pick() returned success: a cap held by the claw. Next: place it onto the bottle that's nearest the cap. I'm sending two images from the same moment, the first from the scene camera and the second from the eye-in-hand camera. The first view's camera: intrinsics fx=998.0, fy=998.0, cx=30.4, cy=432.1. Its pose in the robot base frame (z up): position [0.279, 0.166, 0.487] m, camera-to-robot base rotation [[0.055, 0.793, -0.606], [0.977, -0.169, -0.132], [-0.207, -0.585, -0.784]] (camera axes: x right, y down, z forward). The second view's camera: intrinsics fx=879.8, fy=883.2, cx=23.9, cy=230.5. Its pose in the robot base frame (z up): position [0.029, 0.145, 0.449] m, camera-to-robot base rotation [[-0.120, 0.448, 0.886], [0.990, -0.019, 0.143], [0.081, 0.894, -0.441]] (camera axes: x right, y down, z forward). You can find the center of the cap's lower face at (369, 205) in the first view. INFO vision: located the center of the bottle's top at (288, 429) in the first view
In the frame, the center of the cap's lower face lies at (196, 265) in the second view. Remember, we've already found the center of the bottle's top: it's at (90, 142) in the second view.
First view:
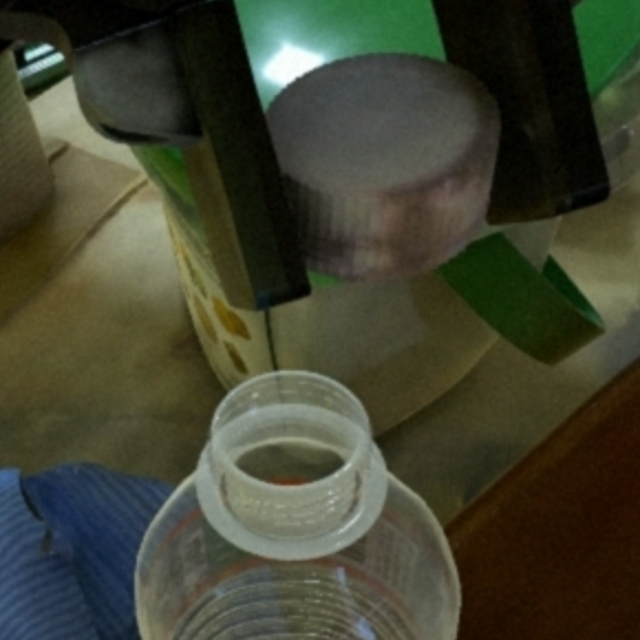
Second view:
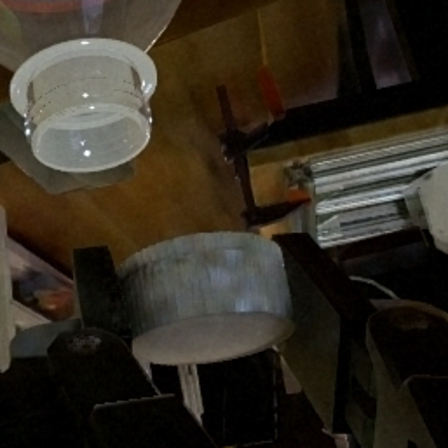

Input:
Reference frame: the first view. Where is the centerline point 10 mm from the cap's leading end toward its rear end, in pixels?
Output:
(374, 148)
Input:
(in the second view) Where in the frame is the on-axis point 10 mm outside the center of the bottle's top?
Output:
(96, 184)
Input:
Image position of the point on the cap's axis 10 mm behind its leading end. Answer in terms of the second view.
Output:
(206, 316)
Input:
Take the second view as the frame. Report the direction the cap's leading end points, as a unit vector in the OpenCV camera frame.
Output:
[-0.08, -0.90, 0.43]
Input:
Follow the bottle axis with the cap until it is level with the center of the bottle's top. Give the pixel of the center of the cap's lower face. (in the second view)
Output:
(168, 111)
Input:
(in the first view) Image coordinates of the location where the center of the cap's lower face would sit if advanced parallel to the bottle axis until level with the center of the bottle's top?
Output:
(357, 360)
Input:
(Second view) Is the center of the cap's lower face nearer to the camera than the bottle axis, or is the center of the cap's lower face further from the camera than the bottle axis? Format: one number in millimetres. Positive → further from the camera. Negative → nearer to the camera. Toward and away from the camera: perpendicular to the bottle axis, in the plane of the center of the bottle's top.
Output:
-6.8
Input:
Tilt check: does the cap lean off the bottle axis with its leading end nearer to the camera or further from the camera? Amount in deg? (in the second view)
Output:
1° nearer
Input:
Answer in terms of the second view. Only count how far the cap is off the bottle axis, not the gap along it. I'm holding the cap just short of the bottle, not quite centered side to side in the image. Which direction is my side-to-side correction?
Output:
Leftward.
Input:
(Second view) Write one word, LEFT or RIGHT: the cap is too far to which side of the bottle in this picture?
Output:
RIGHT
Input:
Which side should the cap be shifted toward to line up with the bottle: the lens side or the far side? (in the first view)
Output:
the lens side
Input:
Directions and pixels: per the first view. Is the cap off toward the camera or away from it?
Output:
away
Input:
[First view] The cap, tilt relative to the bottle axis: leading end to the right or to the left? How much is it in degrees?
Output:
0°
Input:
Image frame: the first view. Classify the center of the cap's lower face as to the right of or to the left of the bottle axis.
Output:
Right
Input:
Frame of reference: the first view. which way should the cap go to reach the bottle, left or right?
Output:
left
